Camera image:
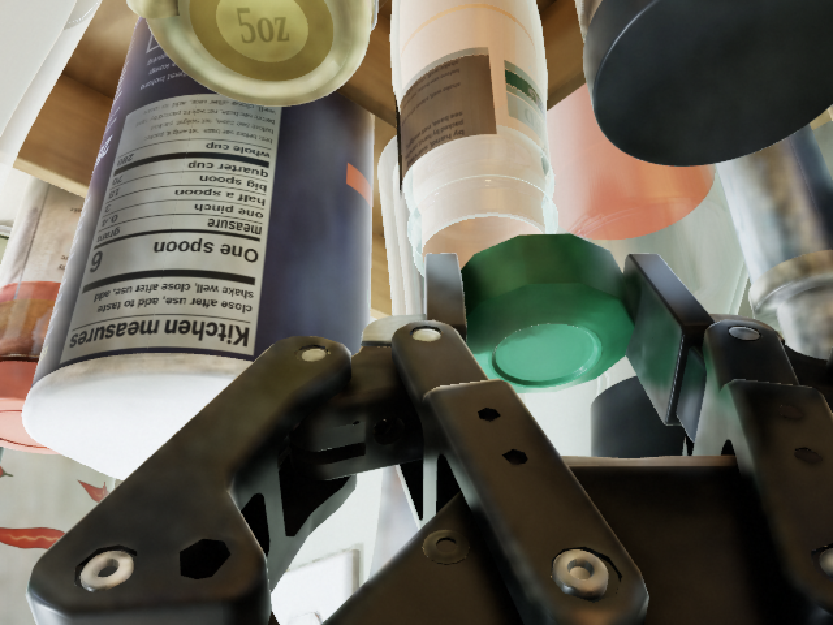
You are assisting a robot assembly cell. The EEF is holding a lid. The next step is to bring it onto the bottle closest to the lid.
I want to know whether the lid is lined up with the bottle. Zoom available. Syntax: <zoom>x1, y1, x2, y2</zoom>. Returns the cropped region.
<zoom>270, 30, 690, 450</zoom>
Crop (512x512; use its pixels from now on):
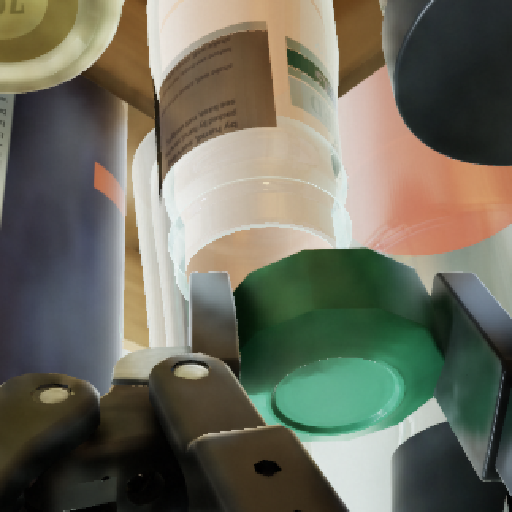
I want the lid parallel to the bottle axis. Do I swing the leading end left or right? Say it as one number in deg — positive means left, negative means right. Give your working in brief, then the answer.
Leading end at x=322, y=323
10 mm back along its center line: x=329, y=364
If it were straight, that would be at x=328, y=369
The difference has a component of 1.5 px right
At about 5.5 px/mm, that's 1.5 / 5.5 = 0.3 mm
Its back end leans asin(0.3 / 10) = 2° that way, so its leading end points left
So: -2
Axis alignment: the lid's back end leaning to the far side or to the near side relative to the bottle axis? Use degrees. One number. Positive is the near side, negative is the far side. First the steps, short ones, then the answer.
Leading end at x=322, y=323
10 mm back along its center line: x=329, y=364
If it were straight, that would be at x=328, y=369
The difference has a component of 4.1 px to the near side
At about 2.6 px/mm, that's 4.1 / 2.6 = 1.6 mm
Its back end leans asin(1.6 / 10) = 9° that way, so its leading end points to the far side
So: 9
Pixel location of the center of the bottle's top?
x=262, y=276
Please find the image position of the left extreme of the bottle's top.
x=175, y=285
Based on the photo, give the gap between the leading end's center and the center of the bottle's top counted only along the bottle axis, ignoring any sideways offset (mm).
12.5 mm
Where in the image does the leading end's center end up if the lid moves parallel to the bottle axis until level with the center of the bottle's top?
x=316, y=270
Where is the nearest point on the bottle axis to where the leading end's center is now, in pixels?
x=266, y=329
